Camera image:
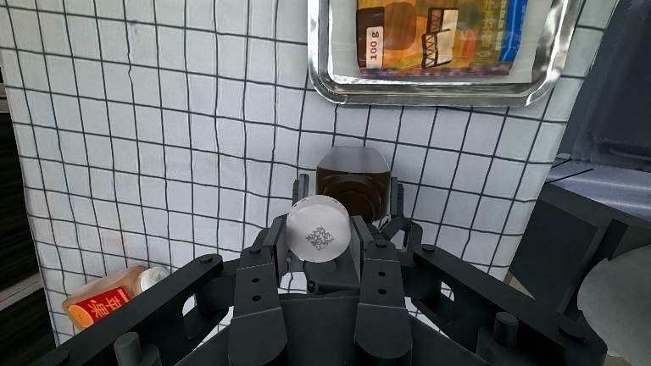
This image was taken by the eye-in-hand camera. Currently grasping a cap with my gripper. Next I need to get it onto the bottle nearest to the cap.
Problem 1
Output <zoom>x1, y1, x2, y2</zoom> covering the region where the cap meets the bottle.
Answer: <zoom>210, 130, 410, 330</zoom>
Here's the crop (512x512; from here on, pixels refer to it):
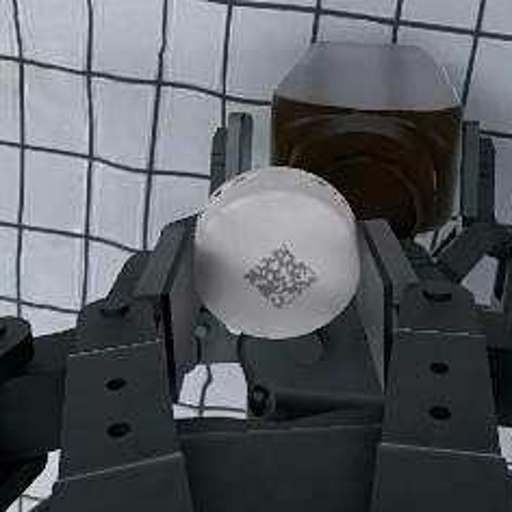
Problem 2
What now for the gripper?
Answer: Tilt the cap's rear end 9 degrees left and 3 degrees to the near side, pivoting on its leading end. Shift the cap 19.9 mm right. Then push it straight on.
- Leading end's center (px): (276, 240)
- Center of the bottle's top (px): (360, 214)
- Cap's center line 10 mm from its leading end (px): (276, 263)
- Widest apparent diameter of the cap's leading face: 163 px
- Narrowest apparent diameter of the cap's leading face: 142 px
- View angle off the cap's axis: 29 degrees
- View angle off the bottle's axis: 23 degrees
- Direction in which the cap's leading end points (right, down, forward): [-0.04, -0.35, 0.94]
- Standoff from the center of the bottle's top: 23.7 mm
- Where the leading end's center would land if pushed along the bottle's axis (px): (287, 203)
